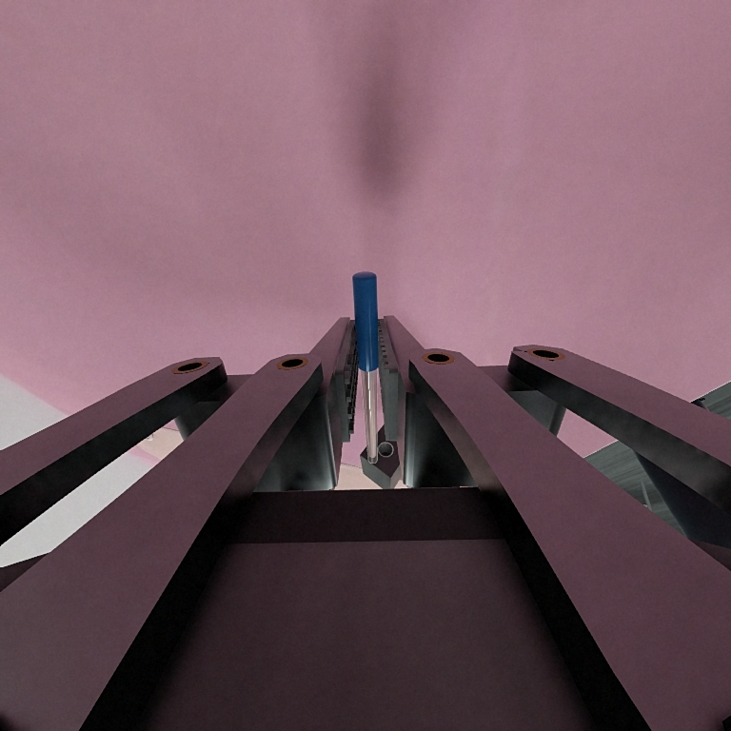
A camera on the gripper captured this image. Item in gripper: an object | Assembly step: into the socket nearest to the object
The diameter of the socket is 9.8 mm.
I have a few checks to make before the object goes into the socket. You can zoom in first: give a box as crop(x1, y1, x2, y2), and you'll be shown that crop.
crop(310, 400, 410, 500)
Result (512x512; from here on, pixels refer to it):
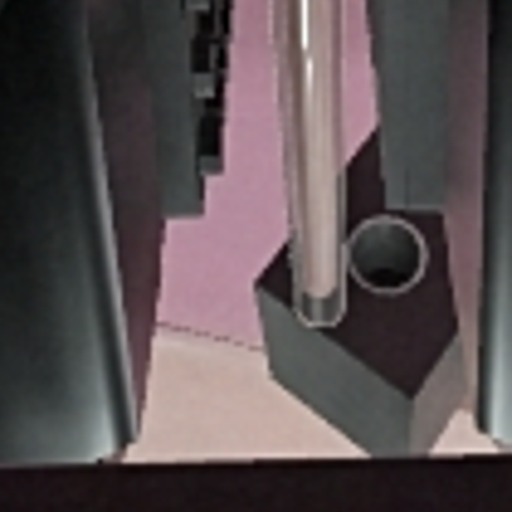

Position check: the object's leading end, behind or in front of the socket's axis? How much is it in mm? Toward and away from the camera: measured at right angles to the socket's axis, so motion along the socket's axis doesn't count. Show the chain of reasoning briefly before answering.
Leading end at (320, 306), socket at (386, 254)
Gap along the axis ≈ 2.3 mm
Pushed straight in, it lands at (321, 313)
Its miss has a component of 57.3 px toward the viewer
Scale that way ≈ 7.18 px/mm
Offset = 57.3 / 7.18 = 8.0 mm
So: 8.0 mm in front

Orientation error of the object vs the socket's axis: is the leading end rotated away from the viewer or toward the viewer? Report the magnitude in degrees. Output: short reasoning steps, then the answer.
If it were straight, the object would be seen about 22° from end-on
It's seen about 29° from end-on
Its tail end leans 29 - 22 = 7° away from the viewer, so its leading end points toward the viewer
So: 7° toward

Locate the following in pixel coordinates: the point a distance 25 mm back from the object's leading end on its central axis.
(315, 198)

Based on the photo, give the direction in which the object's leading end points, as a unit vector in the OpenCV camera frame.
[0.04, 0.77, 0.63]

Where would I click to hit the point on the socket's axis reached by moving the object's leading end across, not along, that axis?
(386, 247)
